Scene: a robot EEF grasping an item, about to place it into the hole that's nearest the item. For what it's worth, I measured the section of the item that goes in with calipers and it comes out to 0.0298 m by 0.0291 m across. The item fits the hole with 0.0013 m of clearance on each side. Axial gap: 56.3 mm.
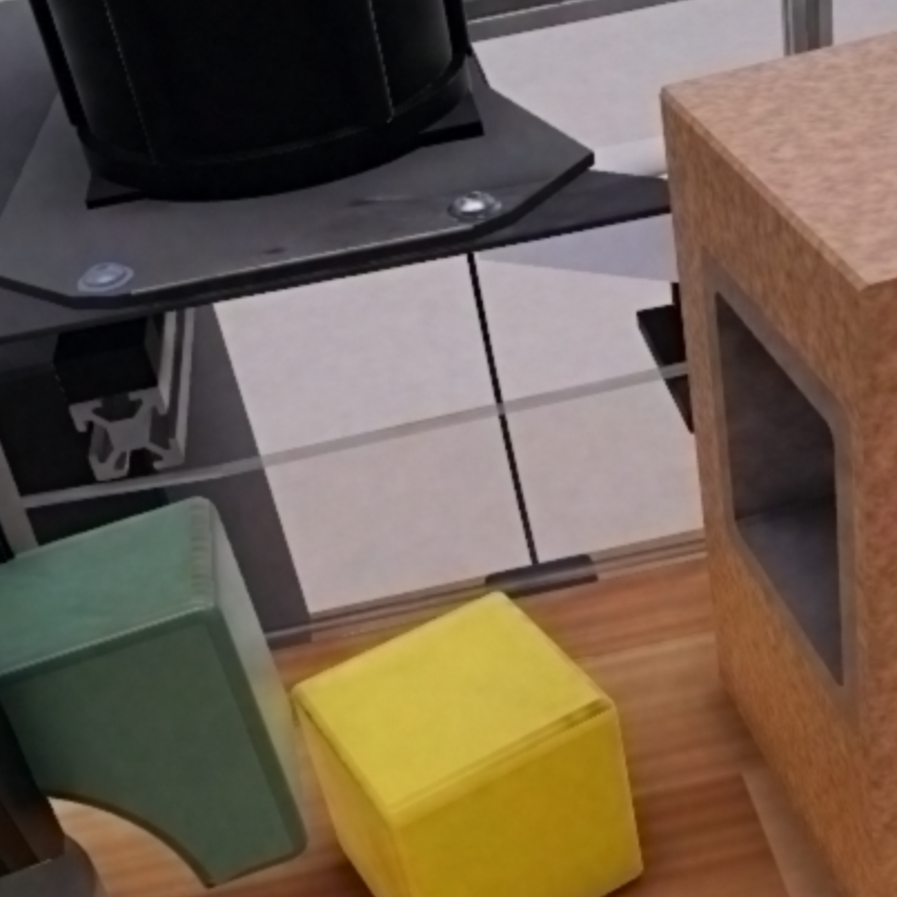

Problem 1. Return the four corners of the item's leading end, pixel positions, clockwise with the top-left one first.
(210, 488), (294, 713), (315, 858), (216, 601)

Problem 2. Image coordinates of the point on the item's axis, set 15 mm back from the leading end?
(116, 711)

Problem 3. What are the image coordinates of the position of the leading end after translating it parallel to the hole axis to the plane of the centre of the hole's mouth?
(784, 521)

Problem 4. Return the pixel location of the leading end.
(260, 664)

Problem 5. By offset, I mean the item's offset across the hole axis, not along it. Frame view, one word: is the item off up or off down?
down

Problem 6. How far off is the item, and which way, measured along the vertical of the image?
3.9 mm toward the bottom

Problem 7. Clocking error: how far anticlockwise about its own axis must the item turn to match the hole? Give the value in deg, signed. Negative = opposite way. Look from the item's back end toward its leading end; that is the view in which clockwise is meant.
-11

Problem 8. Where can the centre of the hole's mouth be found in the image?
(777, 485)

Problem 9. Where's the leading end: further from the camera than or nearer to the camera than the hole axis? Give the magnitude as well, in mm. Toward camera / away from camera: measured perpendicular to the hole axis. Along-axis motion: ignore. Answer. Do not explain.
0.9 mm further

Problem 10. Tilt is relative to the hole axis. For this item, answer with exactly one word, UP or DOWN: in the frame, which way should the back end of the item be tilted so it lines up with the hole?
UP

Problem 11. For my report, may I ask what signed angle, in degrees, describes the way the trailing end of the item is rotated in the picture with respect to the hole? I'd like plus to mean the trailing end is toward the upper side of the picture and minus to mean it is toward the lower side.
-3°

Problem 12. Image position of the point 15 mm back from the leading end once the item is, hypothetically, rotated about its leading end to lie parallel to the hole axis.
(113, 705)

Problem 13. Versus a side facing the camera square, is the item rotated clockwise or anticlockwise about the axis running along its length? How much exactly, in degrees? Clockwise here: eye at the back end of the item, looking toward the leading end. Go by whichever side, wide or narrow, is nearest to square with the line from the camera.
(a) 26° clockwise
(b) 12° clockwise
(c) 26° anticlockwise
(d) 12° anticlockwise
a

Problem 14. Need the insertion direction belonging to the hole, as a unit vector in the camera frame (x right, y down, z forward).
[0.96, -0.26, 0.11]

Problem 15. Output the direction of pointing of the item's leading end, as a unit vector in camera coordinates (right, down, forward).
[0.95, -0.31, 0.10]

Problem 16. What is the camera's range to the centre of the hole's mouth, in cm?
15.9 cm
